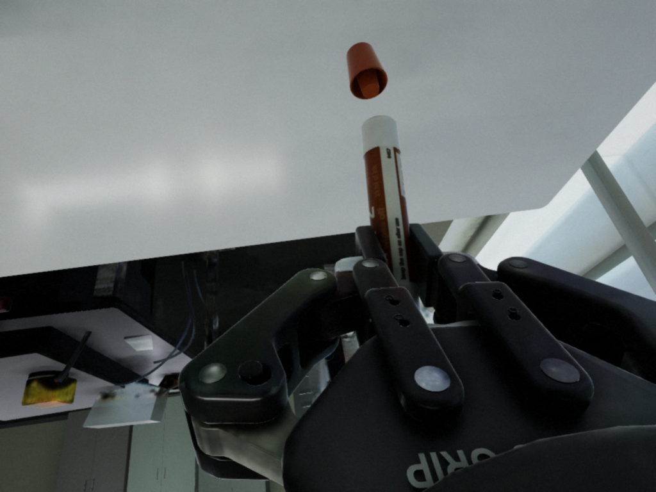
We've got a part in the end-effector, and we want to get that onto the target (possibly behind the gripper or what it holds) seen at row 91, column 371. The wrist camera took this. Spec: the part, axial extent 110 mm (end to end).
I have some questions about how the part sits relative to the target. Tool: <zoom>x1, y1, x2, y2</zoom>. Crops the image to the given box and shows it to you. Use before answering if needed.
<zoom>320, 50, 470, 200</zoom>
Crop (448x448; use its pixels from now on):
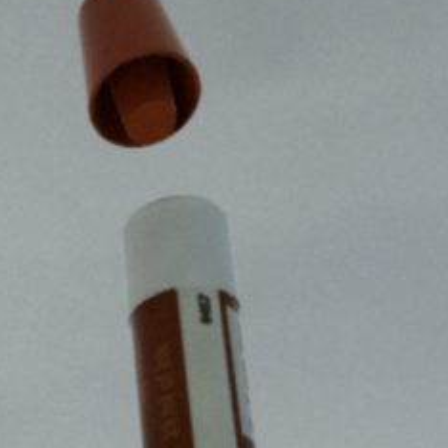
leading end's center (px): (174, 228)
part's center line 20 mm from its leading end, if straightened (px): (201, 319)

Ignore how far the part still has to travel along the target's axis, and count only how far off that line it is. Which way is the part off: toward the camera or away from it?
Away from the camera, 8 mm.

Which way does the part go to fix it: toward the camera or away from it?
Toward the camera, 8 mm.
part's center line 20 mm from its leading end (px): (185, 334)
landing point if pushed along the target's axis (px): (154, 161)
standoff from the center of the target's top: 16 mm
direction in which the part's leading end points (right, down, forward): [-0.05, -0.94, 0.33]
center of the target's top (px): (151, 123)
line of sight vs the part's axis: 54 deg
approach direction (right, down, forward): [-0.15, -0.87, 0.48]

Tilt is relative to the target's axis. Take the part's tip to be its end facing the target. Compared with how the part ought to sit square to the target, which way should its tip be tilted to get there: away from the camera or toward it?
Away from the camera

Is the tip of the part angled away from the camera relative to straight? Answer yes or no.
no

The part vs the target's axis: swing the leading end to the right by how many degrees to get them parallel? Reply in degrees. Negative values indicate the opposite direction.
-9

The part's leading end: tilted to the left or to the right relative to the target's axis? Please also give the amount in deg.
right, 9 deg
